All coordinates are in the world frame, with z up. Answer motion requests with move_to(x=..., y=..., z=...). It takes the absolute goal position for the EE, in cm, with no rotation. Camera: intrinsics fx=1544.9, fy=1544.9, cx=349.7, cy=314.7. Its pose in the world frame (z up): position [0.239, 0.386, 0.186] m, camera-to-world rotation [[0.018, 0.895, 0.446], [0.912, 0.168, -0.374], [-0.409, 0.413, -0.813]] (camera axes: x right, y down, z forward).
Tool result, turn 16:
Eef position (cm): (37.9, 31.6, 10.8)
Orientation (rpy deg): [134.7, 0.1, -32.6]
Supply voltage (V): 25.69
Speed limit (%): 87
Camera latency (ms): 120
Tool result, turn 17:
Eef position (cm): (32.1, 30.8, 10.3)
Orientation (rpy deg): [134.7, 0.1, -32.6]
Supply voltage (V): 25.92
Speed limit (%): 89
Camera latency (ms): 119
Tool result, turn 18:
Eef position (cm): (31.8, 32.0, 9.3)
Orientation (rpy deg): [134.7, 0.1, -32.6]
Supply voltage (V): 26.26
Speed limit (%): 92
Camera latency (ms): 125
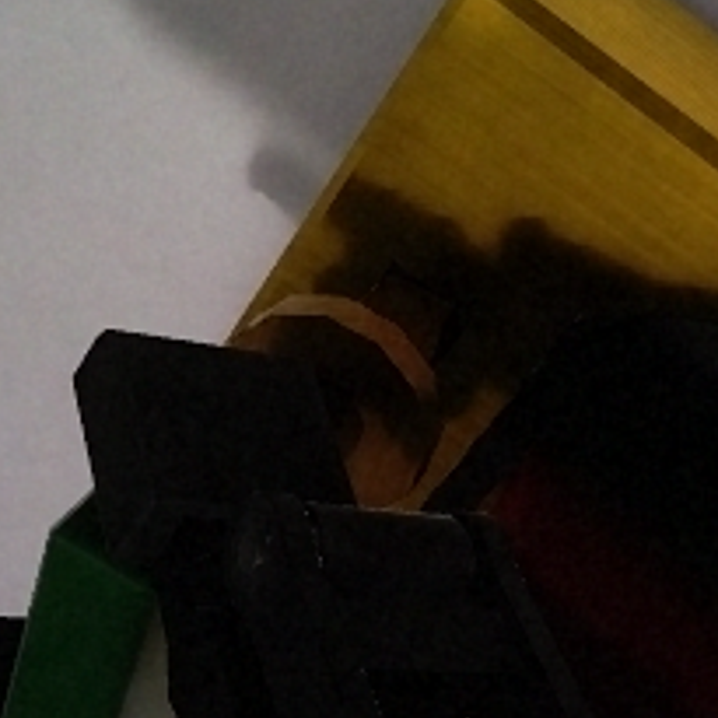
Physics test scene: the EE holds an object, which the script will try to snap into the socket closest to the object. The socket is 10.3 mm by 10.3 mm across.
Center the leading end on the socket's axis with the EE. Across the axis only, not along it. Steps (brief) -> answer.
Now at (31.8, 32.0, 9.3)
Move by (0.3, -0.2, 0.0)
x: 31.8 + 0.3 = 32.1
y: 32.0 - 0.2 = 31.8
z: 9.3 + 0.0 = 9.3
So: move_to(x=32.1, y=31.8, z=9.3)
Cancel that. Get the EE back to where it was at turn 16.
move_to(x=37.9, y=31.6, z=10.8)
